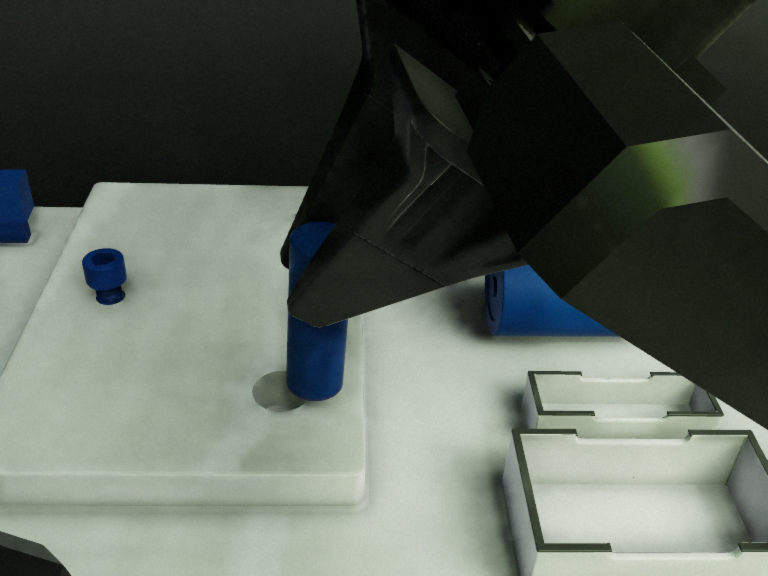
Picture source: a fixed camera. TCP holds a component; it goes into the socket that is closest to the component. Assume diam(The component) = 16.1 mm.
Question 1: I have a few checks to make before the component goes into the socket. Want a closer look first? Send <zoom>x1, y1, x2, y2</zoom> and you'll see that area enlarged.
<zoom>200, 250, 430, 480</zoom>
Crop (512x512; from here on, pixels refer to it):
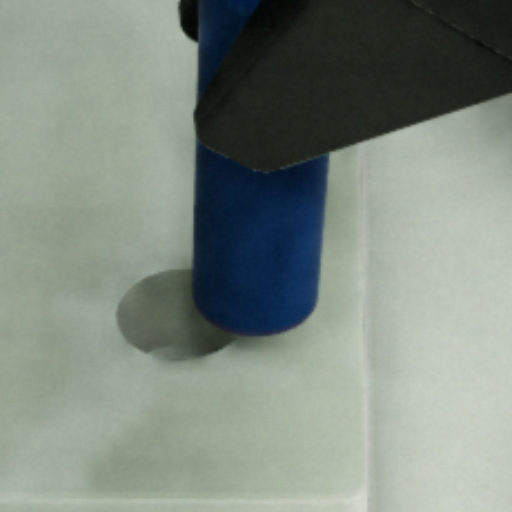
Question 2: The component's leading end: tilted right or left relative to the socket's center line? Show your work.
Leading end at (255, 294)
10 mm back along its center line: (258, 235)
If it were straight, that would be at (254, 235)
The difference has a component of 3.7 px right
At about 8.06 px/mm, that's 3.7 / 8.06 = 0.5 mm
Its top leans asin(0.5 / 10) = 3° that way, so its leading end points left
So: Left
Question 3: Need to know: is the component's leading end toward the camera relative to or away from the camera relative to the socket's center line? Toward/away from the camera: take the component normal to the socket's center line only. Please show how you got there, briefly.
Leading end at (255, 294), socket at (182, 311)
Gap along the axis ≈ 4.5 mm
Pushed straight in, it lands at (255, 320)
Its miss has a component of 11.2 px toward the camera
Scale that way ≈ 5.37 px/mm
Offset = 11.2 / 5.37 = 2.1 mm
So: Toward
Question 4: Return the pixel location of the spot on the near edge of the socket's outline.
(182, 358)
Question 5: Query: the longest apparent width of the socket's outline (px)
131 px
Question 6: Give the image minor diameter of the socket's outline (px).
89 px
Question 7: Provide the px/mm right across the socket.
7.8
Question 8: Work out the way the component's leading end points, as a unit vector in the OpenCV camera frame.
[-0.09, 0.80, 0.60]
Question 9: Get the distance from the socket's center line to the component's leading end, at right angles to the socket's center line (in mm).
9.5 mm
